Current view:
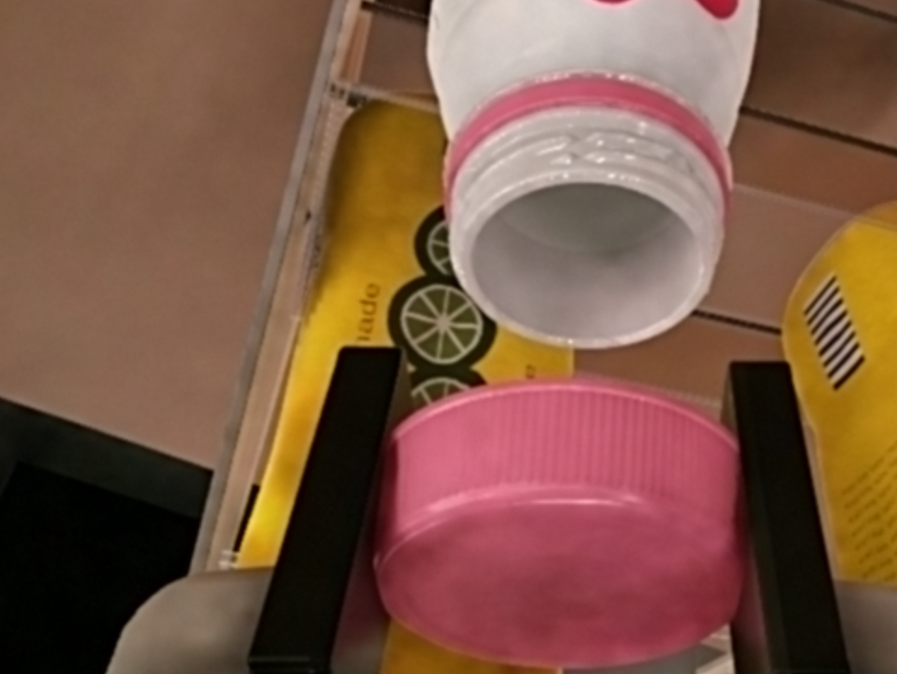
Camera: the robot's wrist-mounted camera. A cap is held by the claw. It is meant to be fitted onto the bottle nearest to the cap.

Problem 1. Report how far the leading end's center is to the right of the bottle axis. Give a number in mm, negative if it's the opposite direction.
-1.8
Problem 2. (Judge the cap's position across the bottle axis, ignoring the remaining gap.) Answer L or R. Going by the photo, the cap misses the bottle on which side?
L
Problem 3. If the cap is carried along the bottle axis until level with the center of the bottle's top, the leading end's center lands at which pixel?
(572, 264)
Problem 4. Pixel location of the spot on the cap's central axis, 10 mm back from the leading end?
(562, 577)
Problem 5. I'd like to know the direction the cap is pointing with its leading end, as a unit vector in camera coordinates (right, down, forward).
[0.00, -0.70, 0.72]
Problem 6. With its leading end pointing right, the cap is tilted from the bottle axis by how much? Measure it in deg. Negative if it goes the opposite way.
0
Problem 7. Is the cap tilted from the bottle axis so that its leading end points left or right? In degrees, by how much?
0°
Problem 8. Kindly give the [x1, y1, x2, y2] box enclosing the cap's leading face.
[375, 376, 754, 576]
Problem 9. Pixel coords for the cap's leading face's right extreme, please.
(753, 493)
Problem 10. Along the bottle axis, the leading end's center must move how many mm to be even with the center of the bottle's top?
33.8 mm
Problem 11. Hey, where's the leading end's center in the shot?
(565, 489)
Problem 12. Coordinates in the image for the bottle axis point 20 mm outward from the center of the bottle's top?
(584, 390)
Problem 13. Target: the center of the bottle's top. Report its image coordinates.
(586, 268)
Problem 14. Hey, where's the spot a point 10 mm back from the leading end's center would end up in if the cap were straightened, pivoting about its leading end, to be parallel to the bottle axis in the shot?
(562, 575)
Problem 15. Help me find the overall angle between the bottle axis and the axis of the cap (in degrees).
1
